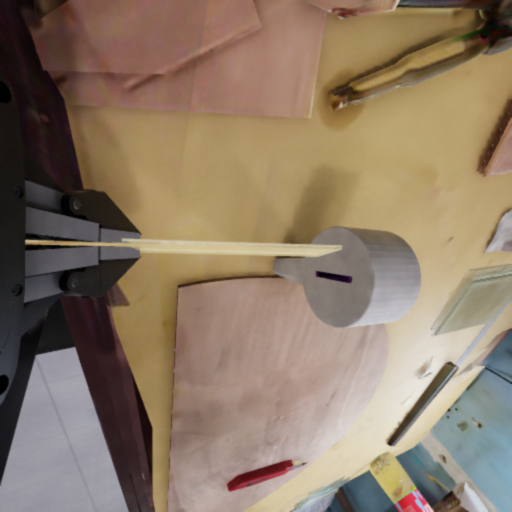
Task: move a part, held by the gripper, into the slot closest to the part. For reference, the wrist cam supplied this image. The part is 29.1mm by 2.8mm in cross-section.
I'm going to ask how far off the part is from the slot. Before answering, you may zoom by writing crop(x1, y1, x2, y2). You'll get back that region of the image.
crop(150, 180, 410, 440)
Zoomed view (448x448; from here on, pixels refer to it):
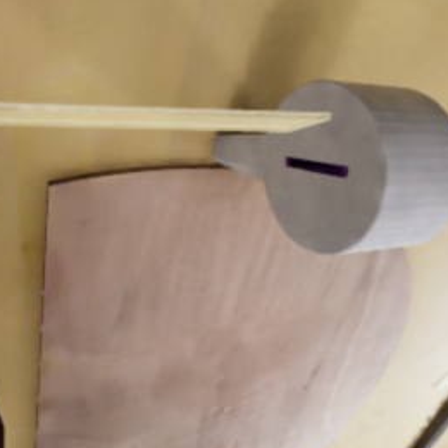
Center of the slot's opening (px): (314, 166)
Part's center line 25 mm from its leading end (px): (252, 121)
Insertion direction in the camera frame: [0.89, 0.03, 0.46]
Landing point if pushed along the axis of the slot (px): (319, 123)
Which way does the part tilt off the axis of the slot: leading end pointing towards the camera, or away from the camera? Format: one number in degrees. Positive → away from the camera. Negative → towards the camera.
-10.9
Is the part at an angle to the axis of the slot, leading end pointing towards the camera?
Yes
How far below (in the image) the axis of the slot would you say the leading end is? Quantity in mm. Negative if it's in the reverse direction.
-17.0
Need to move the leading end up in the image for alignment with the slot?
No
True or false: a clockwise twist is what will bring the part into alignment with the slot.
True
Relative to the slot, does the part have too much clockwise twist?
No.
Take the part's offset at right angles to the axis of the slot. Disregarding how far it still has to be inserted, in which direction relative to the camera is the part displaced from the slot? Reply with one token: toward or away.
toward
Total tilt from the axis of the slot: 10.9°
